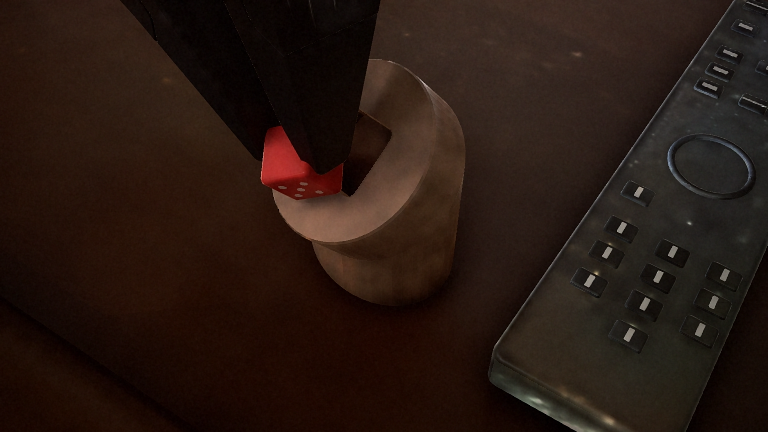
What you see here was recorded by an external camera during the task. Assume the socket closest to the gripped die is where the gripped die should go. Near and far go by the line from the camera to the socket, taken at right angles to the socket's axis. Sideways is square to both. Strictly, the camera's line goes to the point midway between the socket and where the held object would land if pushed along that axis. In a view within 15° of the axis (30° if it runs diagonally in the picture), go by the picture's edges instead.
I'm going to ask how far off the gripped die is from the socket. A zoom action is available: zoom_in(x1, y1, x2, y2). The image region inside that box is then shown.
zoom_in(260, 50, 520, 310)
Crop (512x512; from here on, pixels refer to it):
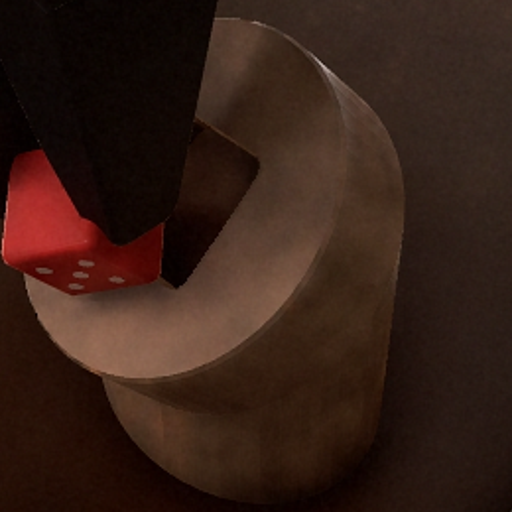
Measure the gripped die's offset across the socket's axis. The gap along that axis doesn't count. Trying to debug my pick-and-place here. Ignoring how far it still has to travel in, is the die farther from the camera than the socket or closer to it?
Farther
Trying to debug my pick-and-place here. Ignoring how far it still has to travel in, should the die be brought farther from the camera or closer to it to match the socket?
Closer
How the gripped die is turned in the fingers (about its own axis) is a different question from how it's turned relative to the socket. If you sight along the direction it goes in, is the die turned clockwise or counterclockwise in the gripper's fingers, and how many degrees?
Counterclockwise, 19 degrees
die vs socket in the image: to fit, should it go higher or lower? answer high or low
high
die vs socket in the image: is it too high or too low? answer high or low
low
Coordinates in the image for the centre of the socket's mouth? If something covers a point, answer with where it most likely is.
(171, 193)
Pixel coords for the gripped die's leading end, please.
(120, 238)
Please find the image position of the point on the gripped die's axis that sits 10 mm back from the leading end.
(70, 210)
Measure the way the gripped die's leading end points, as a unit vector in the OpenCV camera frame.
[0.52, 0.28, 0.81]
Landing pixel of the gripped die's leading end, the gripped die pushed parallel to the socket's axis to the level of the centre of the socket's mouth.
(124, 240)
